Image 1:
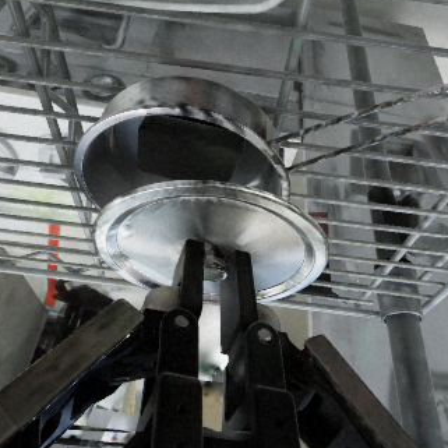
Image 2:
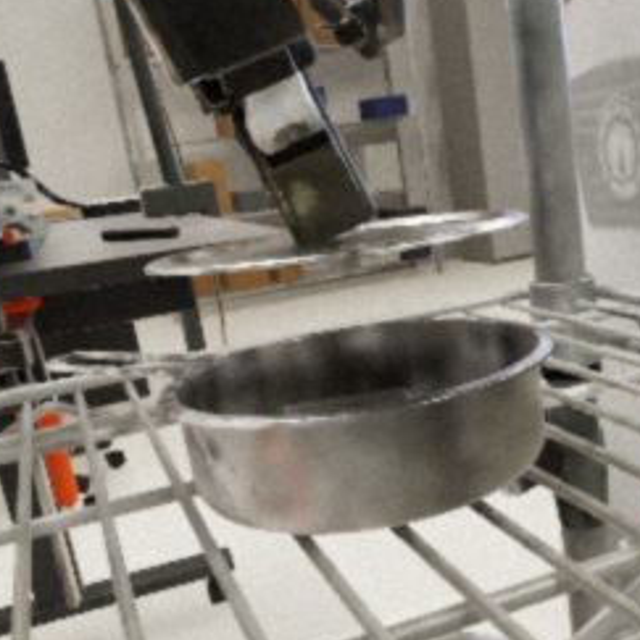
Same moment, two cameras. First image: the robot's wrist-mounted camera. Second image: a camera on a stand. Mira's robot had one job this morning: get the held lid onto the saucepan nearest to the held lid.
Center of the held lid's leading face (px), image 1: [211, 252]
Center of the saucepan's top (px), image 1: [182, 192]
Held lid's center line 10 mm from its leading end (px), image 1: [208, 273]
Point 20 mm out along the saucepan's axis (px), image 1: [174, 227]
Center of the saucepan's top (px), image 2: [358, 358]
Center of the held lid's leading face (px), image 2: [341, 246]
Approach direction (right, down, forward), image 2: [0.12, 0.95, 0.28]
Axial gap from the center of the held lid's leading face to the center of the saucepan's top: 2.70 cm
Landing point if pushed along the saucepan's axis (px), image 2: [357, 344]
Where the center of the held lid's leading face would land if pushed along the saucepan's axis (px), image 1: [217, 203]
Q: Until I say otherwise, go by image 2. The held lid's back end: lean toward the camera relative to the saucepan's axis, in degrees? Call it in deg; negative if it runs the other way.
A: -1
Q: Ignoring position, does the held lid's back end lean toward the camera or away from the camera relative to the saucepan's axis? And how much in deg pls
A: 1° away
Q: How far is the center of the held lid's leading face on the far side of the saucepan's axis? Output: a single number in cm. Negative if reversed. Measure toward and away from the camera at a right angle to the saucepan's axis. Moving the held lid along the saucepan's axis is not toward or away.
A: +1.77
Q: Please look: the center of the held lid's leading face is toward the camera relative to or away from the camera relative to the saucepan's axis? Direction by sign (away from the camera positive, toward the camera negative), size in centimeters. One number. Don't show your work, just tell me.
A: +1.77
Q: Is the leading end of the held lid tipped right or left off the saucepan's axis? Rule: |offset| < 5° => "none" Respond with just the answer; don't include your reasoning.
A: none
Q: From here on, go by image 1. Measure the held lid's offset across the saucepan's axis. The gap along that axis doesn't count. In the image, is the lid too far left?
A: No
